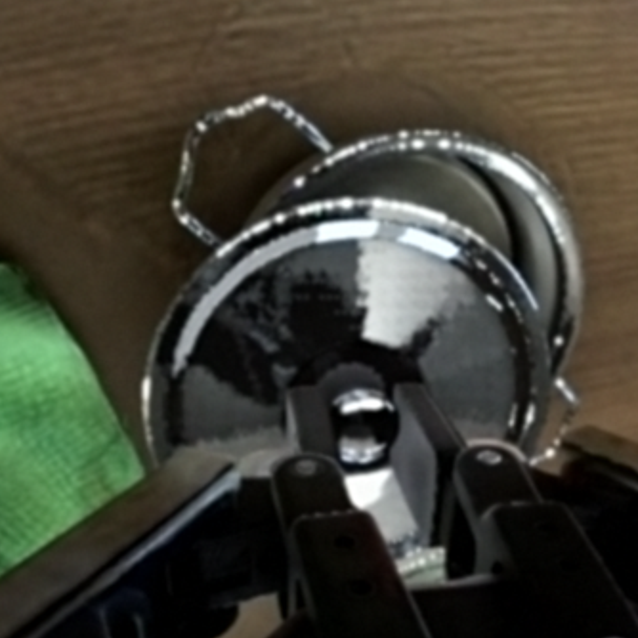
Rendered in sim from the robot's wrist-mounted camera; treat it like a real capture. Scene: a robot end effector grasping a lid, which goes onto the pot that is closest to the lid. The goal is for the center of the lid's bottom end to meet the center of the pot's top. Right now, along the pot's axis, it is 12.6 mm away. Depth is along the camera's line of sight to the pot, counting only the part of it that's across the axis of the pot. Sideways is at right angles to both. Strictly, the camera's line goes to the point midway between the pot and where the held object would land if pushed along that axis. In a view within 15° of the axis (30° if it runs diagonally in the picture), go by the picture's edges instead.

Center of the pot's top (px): [417, 331]
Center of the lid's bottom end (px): [354, 406]
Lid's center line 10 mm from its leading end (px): [361, 424]
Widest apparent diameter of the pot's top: 395 px
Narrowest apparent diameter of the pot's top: 332 px
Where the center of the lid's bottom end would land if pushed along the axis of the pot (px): [339, 380]
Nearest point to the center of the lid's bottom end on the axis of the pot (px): [436, 354]
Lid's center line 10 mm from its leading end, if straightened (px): [366, 429]
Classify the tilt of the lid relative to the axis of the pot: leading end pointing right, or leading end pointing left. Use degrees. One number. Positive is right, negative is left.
1.8
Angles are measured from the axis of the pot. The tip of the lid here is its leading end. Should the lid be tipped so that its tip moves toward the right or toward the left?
Its tip should move toward the left.
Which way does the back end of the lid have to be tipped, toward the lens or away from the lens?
Away from the lens
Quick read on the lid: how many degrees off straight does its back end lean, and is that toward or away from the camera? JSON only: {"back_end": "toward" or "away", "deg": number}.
{"back_end": "toward", "deg": 11.2}
